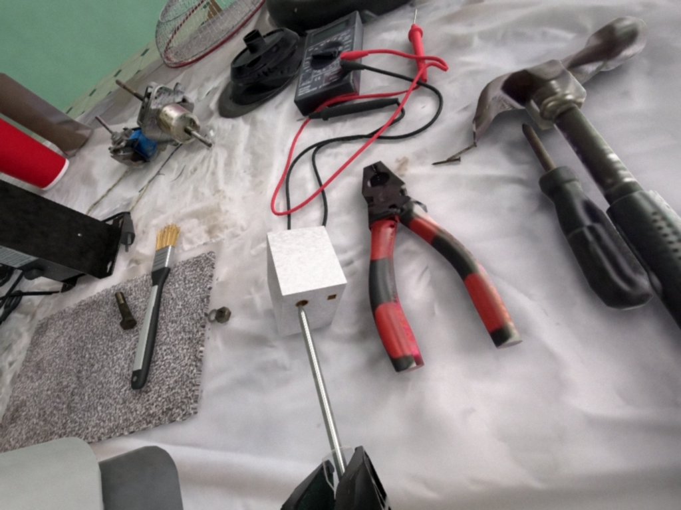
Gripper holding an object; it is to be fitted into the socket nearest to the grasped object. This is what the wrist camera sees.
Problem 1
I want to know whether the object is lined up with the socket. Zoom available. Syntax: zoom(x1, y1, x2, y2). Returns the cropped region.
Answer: zoom(250, 250, 350, 350)
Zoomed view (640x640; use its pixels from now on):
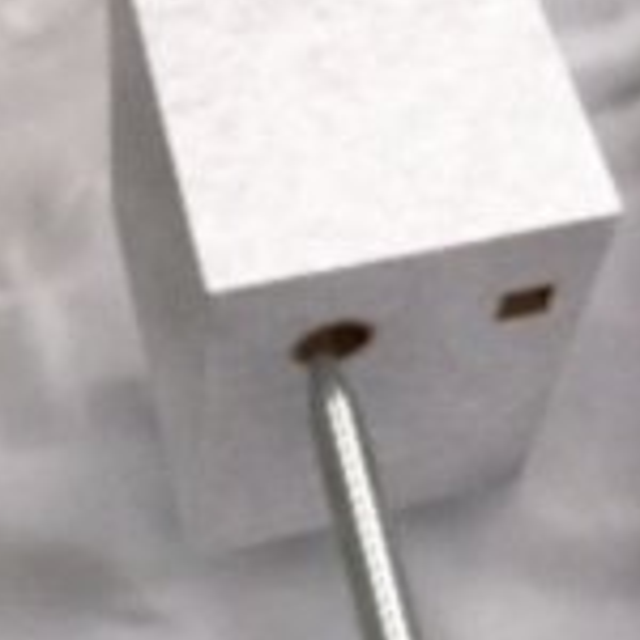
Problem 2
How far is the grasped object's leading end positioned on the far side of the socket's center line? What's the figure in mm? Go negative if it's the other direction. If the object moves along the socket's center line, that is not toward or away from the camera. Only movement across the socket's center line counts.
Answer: -2.6
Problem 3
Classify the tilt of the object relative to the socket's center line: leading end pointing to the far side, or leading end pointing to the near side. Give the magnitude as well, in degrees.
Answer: Far side, 5 degrees
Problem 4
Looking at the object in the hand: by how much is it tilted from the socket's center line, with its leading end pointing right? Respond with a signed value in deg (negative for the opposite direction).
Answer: 1
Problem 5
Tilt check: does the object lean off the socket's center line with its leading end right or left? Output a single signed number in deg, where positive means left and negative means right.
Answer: -1
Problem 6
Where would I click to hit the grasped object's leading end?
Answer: [321, 361]
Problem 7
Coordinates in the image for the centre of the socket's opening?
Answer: [333, 343]
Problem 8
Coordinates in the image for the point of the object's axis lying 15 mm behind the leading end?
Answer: [357, 502]
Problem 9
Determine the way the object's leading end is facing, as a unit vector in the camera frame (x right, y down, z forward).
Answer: [-0.30, -0.73, 0.61]
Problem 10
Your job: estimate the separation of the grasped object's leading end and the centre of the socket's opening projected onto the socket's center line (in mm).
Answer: 2.7 mm
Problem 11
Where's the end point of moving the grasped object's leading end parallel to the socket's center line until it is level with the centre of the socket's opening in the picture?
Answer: [314, 336]
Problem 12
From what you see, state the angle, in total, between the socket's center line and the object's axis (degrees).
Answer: 5 degrees
